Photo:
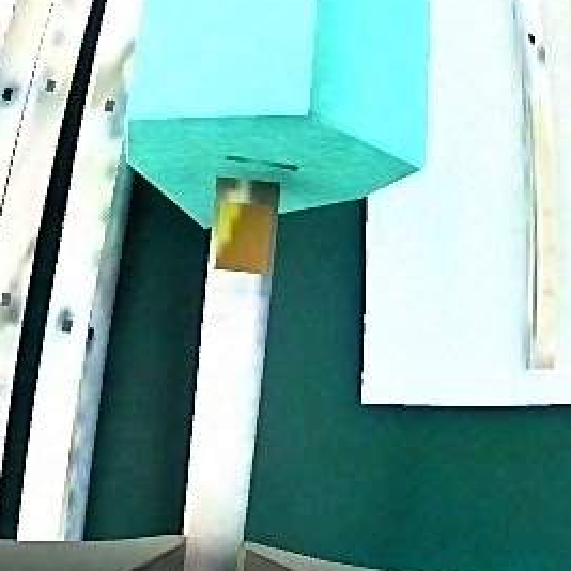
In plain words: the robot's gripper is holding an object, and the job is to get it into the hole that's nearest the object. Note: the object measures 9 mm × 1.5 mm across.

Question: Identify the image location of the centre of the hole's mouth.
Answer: (263,163)

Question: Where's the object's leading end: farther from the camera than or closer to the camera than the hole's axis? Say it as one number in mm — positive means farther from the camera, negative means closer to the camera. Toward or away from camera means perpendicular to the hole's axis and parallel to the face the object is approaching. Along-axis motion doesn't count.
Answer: 6

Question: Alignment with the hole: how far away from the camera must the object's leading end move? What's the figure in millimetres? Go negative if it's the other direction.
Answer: -6

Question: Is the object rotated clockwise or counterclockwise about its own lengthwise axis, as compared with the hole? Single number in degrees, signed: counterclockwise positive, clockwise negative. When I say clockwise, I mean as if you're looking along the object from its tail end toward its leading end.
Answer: 6

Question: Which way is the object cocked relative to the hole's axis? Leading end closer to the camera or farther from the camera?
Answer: closer

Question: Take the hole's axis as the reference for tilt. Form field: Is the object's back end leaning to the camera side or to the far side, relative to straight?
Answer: The back end leans 5° to the far side.

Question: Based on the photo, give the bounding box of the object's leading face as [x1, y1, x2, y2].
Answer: [216, 176, 281, 184]

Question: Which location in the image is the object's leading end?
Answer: (248,180)

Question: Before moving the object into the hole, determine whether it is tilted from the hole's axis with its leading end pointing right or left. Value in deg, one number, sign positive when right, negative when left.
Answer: -1

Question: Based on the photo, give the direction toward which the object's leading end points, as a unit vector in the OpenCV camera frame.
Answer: [0.09, -0.99, -0.12]

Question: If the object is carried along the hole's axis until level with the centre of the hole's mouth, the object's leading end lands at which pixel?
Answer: (249,172)

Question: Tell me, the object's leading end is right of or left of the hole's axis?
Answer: left

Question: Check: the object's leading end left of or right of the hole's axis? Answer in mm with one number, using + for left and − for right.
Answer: 2
